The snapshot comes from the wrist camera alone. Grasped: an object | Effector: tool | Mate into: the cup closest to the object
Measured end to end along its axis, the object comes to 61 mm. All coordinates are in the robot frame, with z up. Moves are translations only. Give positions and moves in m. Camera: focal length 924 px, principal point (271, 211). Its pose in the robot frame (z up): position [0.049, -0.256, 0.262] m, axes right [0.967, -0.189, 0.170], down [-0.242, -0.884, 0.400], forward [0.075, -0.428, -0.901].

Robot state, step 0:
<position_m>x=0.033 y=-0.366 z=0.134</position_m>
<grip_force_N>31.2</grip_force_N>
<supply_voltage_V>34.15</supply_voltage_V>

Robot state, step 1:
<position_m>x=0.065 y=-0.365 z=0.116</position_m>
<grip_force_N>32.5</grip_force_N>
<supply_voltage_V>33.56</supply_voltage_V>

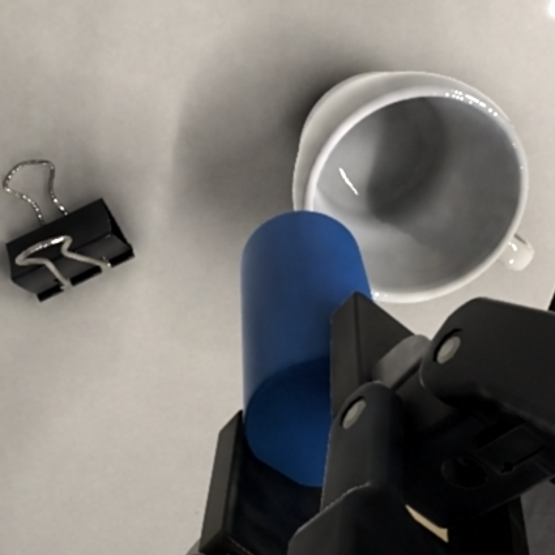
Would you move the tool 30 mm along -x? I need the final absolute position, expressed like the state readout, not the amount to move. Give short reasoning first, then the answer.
Now at x=0.065 y=-0.365 z=0.116
Move by x=-0.030 y=0.000 z=0.000
x: 0.065 - 0.030 = 0.035
y: -0.365 + 0.000 = -0.365
z: 0.116 + 0.000 = 0.116
Answer: x=0.035 y=-0.365 z=0.116
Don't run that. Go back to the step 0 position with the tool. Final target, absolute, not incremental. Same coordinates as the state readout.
x=0.033 y=-0.366 z=0.134
